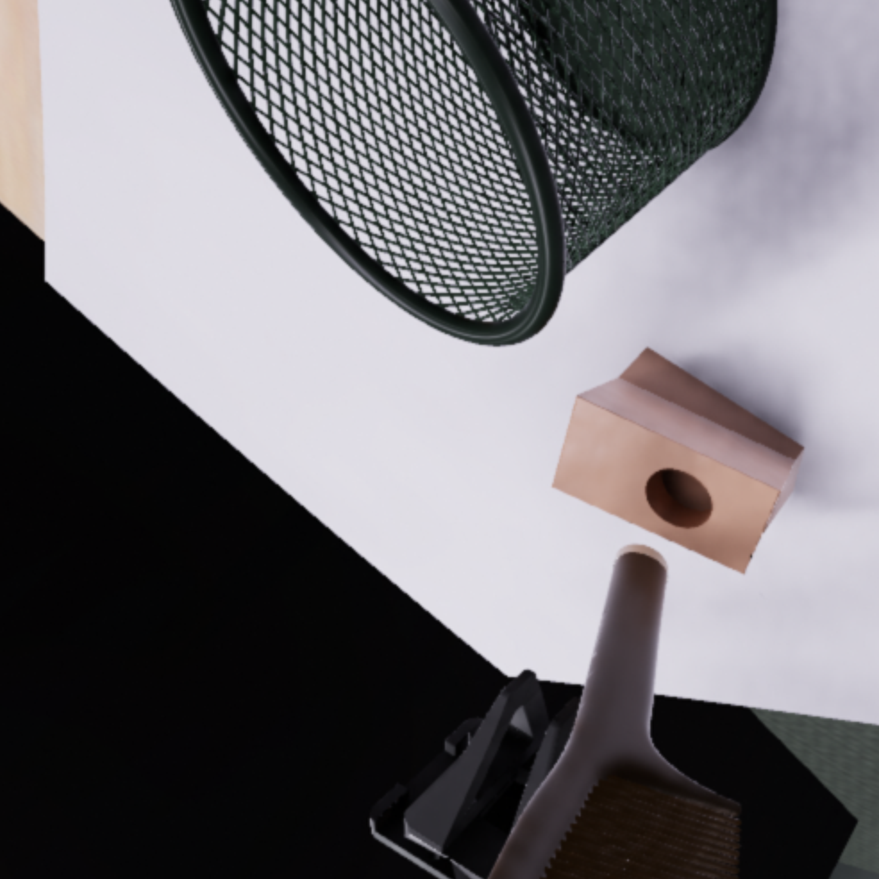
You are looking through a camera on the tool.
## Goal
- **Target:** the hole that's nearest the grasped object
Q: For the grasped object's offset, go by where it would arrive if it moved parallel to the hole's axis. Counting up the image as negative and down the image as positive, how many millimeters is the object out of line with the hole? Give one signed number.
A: +18.9 mm

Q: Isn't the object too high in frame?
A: No

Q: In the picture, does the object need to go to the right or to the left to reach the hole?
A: It needs to go to the right.

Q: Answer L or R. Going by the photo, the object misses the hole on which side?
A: L

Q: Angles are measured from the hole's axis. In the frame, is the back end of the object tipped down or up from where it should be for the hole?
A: down

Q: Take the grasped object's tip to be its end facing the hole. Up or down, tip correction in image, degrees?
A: Down 5°

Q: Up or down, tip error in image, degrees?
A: Up 5°

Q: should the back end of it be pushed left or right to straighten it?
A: left

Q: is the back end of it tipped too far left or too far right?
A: right

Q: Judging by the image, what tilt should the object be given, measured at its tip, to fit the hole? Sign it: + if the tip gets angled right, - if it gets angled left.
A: 12°
